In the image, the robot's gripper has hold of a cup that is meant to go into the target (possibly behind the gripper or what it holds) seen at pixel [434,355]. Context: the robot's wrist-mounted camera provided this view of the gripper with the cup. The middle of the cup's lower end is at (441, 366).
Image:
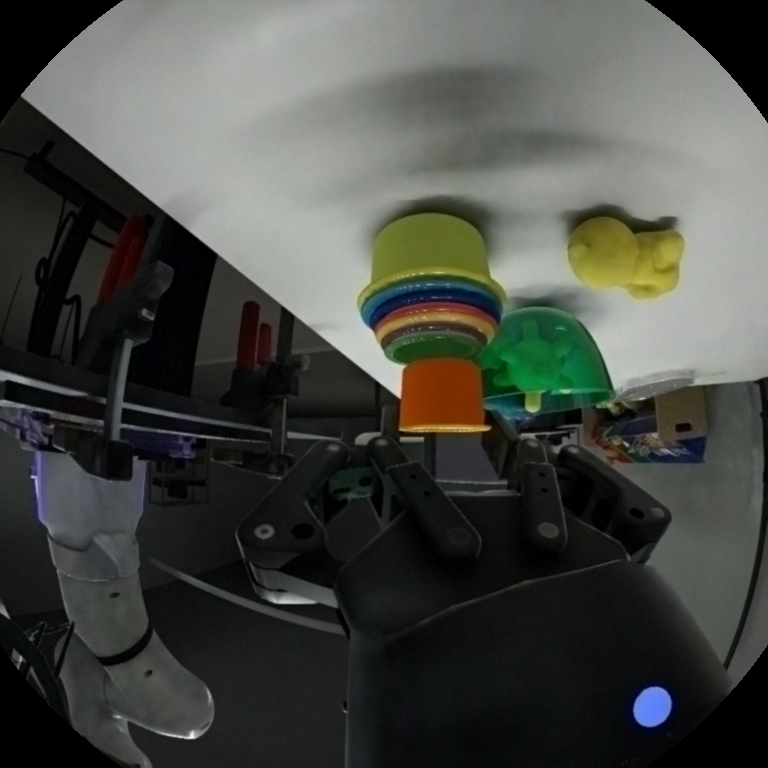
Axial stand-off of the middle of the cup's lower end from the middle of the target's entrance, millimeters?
7.1 mm

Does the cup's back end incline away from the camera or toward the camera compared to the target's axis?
away

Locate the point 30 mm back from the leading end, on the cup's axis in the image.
(441, 423)

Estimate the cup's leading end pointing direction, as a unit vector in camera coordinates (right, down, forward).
[0.02, -0.98, 0.18]

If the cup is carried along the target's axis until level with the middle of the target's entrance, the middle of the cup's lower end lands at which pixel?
(441, 354)
